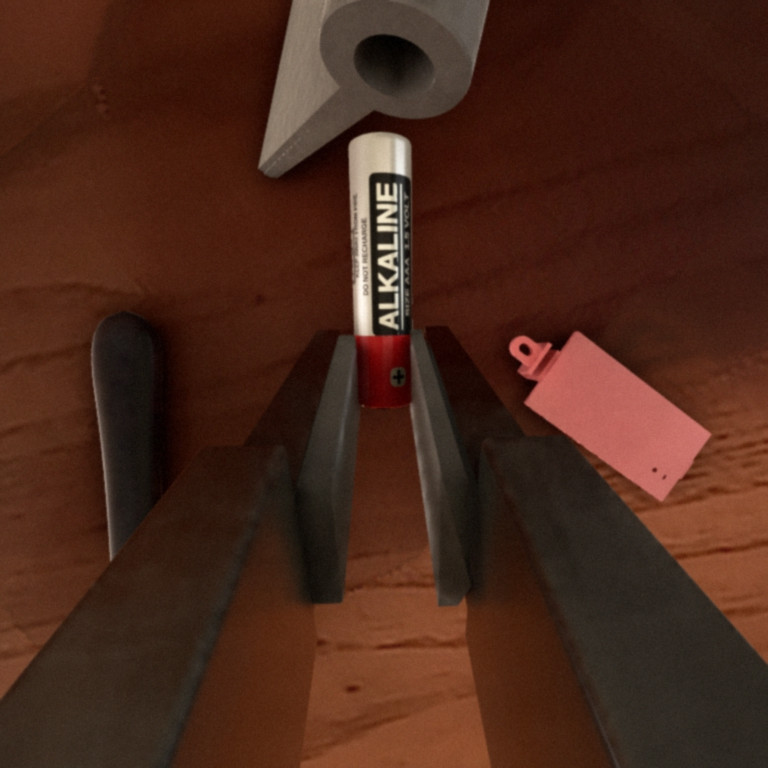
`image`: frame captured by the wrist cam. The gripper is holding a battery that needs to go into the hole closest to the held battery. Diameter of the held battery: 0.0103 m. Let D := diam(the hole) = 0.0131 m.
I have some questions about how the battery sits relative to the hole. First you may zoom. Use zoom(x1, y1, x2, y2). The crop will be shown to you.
zoom(140, 0, 540, 400)
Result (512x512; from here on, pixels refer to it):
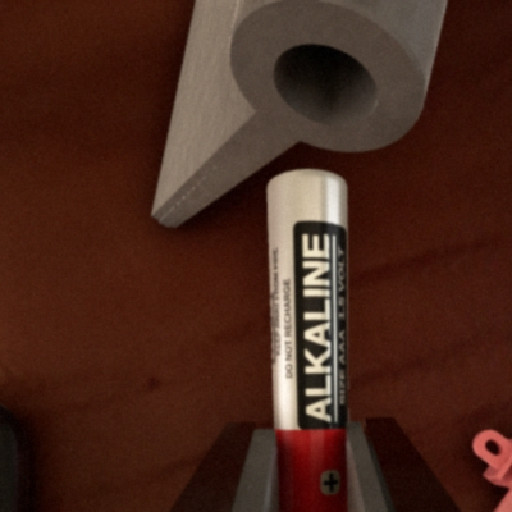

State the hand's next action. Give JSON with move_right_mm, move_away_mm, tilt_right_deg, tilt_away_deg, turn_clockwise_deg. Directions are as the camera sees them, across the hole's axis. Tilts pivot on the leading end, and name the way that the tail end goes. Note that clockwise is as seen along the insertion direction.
{"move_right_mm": -0.3, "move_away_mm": -2.6, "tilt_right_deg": -15, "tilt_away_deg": -5, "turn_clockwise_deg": 0}
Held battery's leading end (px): (307, 184)
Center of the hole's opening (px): (325, 89)
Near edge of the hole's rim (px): (334, 47)
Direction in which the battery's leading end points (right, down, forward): [-0.02, -0.99, -0.16]
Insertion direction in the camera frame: [0.22, -0.97, -0.05]
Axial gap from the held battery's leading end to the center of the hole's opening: 10.2 mm
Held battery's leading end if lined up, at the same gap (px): (307, 173)
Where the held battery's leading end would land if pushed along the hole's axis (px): (324, 104)
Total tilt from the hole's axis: 15°
